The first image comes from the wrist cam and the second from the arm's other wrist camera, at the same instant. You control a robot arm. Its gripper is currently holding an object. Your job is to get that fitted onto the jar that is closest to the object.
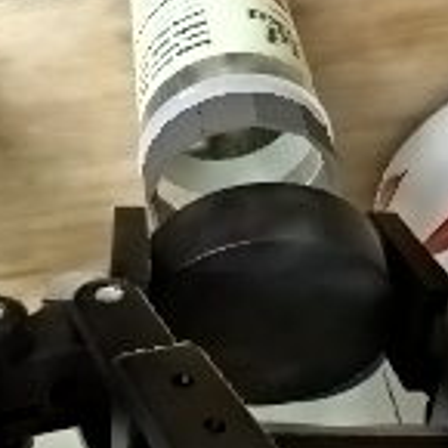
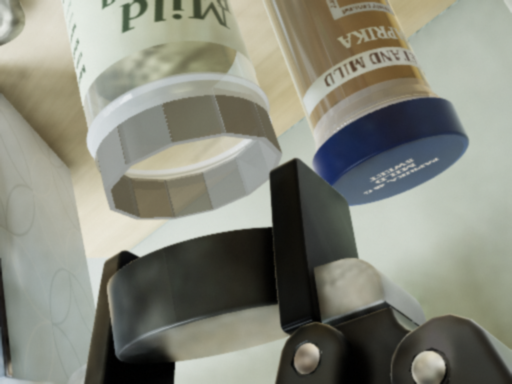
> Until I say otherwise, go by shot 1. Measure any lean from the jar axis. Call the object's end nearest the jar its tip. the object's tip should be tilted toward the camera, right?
yes
